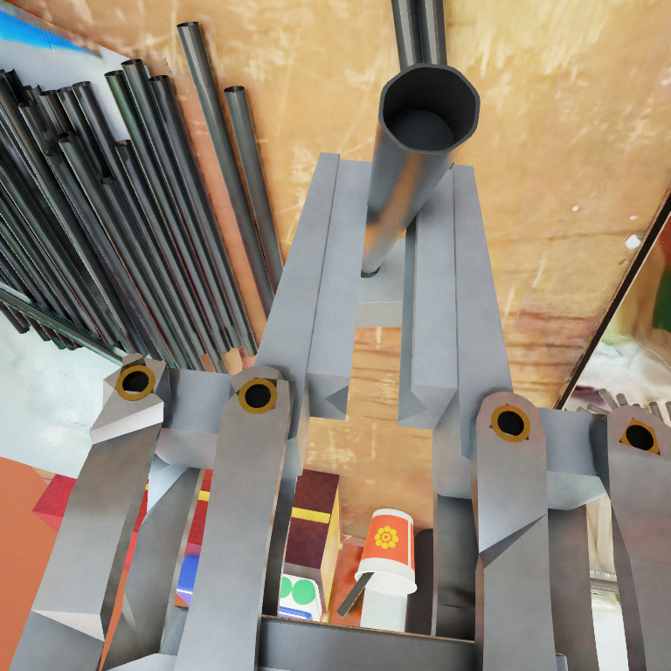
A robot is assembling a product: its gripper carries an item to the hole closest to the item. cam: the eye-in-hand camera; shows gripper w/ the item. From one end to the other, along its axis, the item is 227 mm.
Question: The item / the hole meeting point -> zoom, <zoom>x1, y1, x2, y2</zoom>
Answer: <zoom>320, 210, 420, 310</zoom>
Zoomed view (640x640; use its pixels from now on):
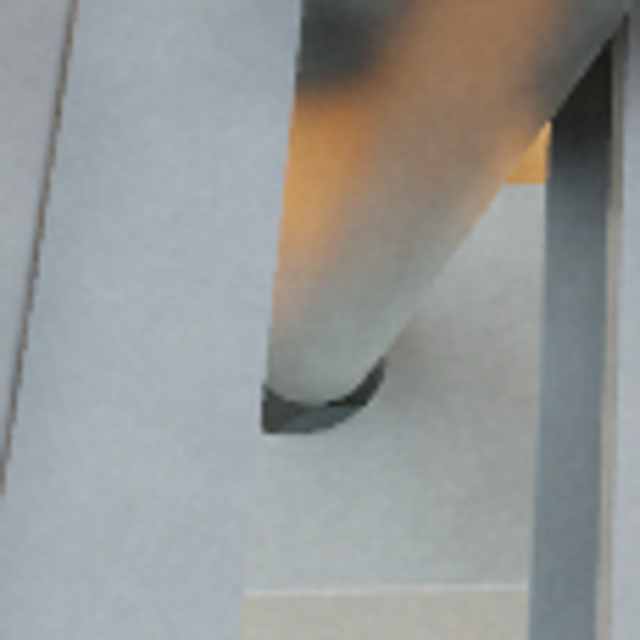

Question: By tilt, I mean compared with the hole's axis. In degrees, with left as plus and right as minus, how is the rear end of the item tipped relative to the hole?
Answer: -3°

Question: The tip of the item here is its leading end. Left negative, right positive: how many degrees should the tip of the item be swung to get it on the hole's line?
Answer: 3°

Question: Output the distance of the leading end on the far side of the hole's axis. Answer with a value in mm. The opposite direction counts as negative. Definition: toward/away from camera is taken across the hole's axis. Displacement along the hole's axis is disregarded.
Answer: -0.8

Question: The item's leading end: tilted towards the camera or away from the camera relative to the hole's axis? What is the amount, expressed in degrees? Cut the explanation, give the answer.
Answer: Away, 24°

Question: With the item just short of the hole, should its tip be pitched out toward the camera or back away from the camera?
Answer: Out toward the camera

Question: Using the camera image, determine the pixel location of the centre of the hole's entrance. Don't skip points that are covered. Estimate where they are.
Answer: (296, 357)

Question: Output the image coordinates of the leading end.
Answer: (311, 348)

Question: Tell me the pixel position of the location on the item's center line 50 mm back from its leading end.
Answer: (330, 297)

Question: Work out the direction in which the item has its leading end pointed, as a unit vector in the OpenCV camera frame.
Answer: [0.04, -0.07, 1.00]

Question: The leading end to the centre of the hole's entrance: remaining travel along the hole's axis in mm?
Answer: 2.2 mm

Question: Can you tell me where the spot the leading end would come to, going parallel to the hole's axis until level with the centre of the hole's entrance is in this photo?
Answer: (315, 359)

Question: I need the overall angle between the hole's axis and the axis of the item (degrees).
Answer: 25°
